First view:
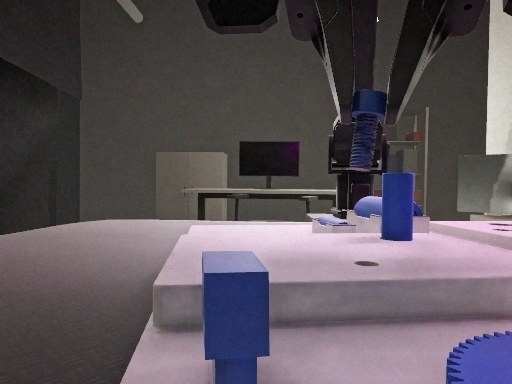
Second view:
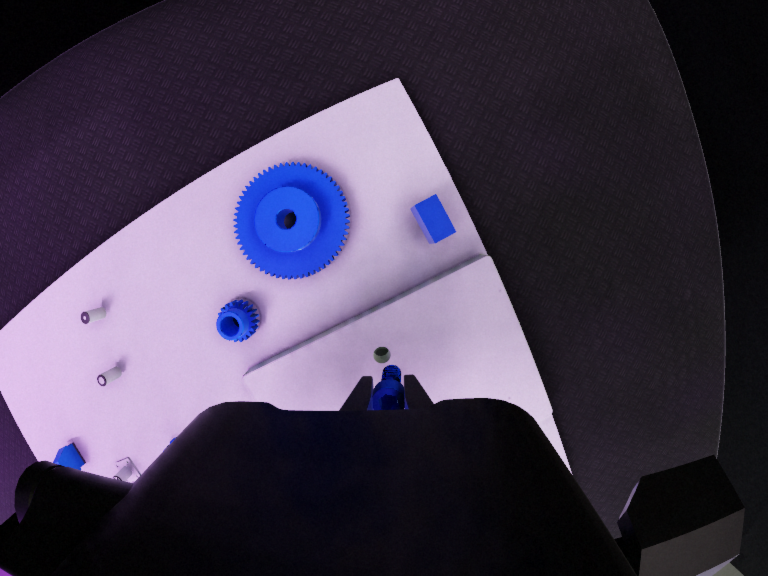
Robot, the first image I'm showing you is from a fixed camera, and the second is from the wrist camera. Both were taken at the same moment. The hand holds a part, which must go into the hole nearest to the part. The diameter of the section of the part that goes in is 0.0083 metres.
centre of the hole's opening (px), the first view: (366, 263)
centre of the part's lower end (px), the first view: (360, 169)
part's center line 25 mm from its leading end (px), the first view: (370, 103)
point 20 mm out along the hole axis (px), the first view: (367, 210)
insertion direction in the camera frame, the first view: [-0.01, 1.00, 0.02]
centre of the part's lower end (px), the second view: (391, 372)
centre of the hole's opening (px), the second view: (381, 355)
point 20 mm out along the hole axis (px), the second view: (383, 366)
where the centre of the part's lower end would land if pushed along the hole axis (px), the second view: (387, 351)
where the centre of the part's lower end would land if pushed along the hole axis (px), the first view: (358, 263)

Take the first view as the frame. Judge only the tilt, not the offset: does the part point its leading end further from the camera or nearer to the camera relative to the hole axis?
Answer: nearer

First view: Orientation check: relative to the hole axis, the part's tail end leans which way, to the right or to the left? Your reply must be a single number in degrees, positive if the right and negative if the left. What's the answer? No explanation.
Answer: 7

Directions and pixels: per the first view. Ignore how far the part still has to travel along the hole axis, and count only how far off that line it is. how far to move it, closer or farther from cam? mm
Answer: farther, 2 mm
